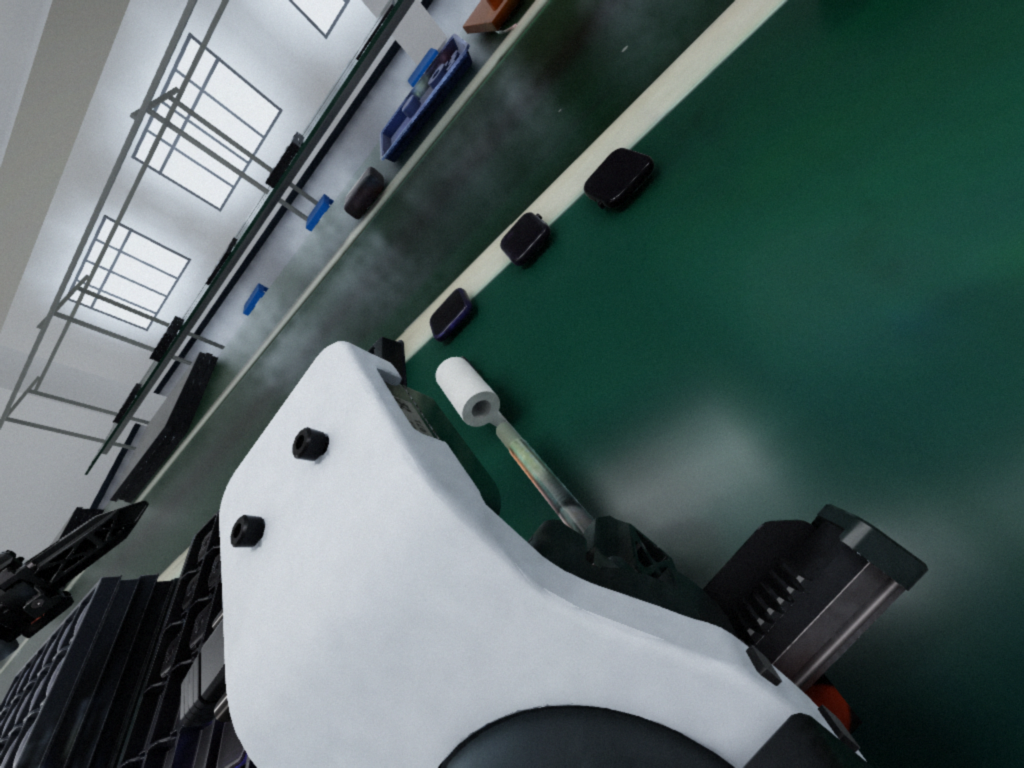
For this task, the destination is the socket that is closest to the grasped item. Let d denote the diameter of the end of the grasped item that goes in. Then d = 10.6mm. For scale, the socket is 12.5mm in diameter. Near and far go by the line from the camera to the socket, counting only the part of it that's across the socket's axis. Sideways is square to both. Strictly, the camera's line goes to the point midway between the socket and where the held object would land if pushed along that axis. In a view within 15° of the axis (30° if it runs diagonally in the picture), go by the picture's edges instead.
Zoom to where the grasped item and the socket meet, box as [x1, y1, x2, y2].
[450, 380, 560, 490]
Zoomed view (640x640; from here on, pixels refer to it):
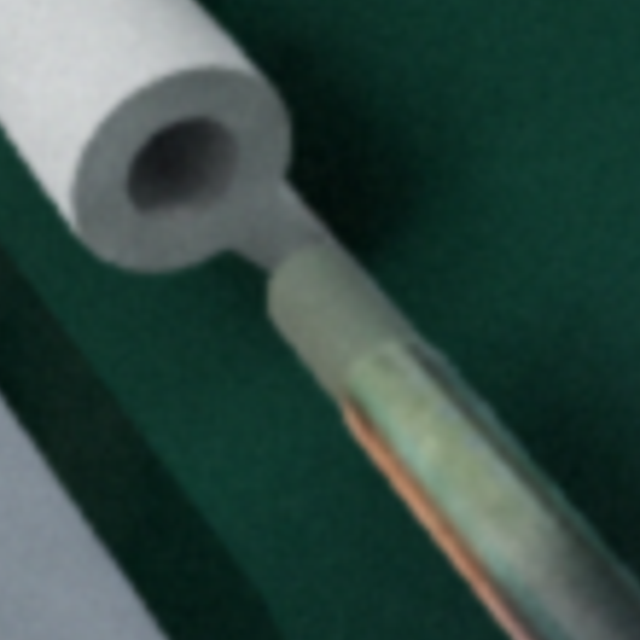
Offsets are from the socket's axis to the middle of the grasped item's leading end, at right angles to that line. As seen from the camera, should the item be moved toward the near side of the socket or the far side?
near
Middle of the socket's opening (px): (183, 171)
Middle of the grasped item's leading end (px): (306, 282)
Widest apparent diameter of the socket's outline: 124 px
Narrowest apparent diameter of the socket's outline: 93 px
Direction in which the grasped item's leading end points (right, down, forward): [-0.47, -0.47, 0.75]
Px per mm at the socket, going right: 9.8
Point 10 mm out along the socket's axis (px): (224, 222)
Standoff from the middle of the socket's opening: 20 mm
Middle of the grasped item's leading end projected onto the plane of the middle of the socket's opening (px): (221, 177)
